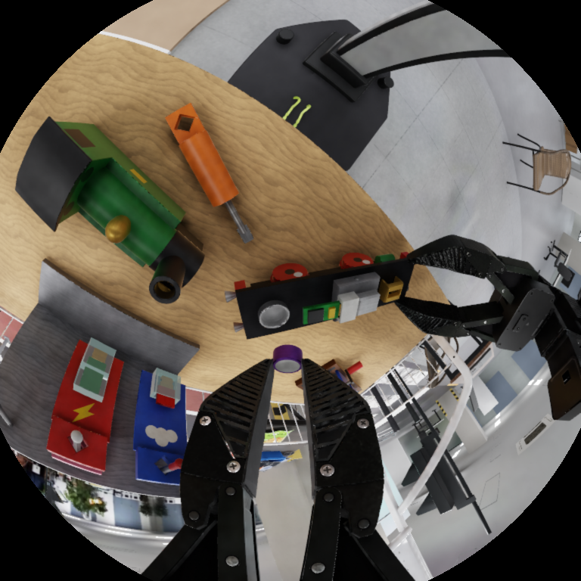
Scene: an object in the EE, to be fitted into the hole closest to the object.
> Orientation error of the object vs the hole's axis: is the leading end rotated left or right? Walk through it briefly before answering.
Leading end at (287, 352)
10 mm back along its center line: (287, 366)
If it were straight, that would be at (292, 365)
The difference has a component of 4.9 px left
At about 1.71 px/mm, that's 4.9 / 1.71 = 2.9 mm
Its rear end leans asin(2.9 / 10) = 17° that way, so its leading end points right
So: right
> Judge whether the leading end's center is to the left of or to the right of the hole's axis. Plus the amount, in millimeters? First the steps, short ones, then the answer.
Leading end at (287, 352), hole at (274, 317)
Gap along the axis ≈ 35.4 mm
Pushed straight in, it lands at (274, 315)
Its miss has a component of 1.0 px right
Scale that way ≈ 1.37 px/mm
Offset = 1.0 / 1.37 = 0.7 mm
So: 0.7 mm right
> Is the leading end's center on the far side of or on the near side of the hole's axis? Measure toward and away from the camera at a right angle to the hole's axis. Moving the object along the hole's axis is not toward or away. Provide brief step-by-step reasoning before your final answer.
Leading end at (287, 352), hole at (274, 317)
Gap along the axis ≈ 35.4 mm
Pushed straight in, it lands at (274, 315)
Its miss has a component of 1.9 px to the near side
Scale that way ≈ 0.99 px/mm
Offset = 1.9 / 0.99 = 1.9 mm
So: near side
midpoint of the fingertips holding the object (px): (287, 362)
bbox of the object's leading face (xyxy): [273, 343, 302, 360]
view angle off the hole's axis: 44 degrees
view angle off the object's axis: 55 degrees
